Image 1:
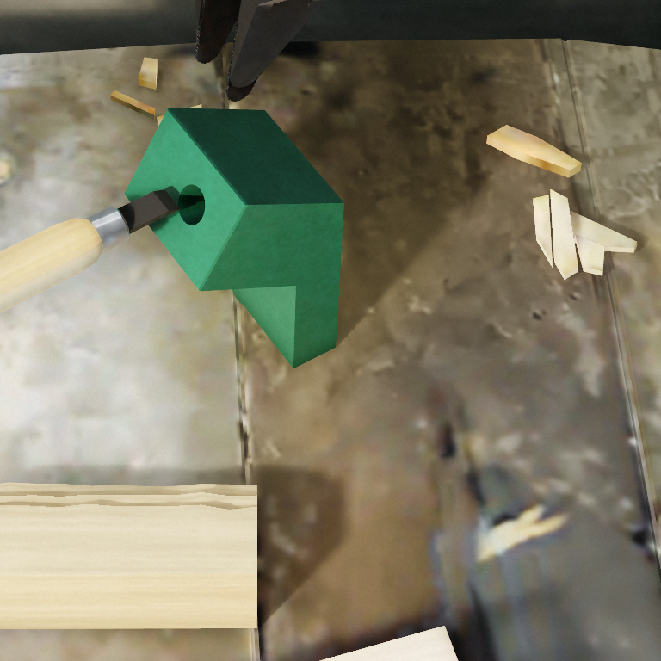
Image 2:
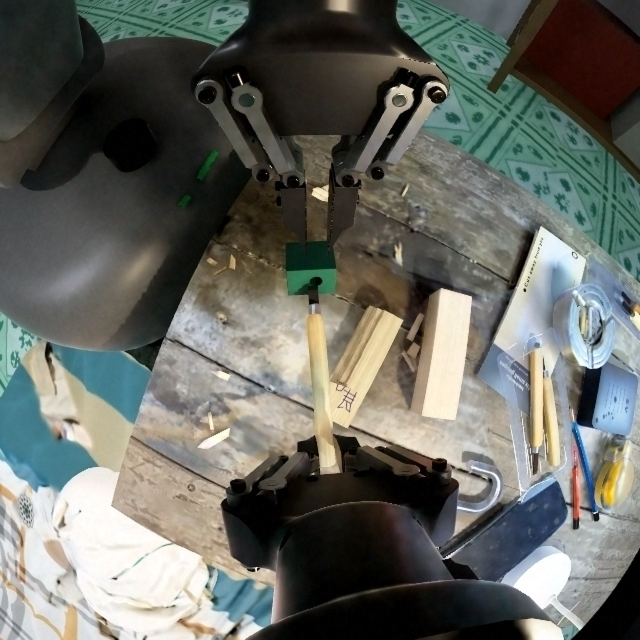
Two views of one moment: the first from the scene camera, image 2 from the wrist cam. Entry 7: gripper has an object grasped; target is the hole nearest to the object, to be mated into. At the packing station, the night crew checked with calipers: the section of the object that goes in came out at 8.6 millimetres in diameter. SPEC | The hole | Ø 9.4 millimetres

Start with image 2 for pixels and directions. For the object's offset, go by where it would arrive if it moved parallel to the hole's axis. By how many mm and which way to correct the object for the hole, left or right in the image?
3 mm right
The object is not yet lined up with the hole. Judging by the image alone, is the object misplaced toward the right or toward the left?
Toward the left
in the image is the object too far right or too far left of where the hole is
too far left
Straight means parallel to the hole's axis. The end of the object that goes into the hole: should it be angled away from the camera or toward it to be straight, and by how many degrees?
Away from the camera, 31.3°
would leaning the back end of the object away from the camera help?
no
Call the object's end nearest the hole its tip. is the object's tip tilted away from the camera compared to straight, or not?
no
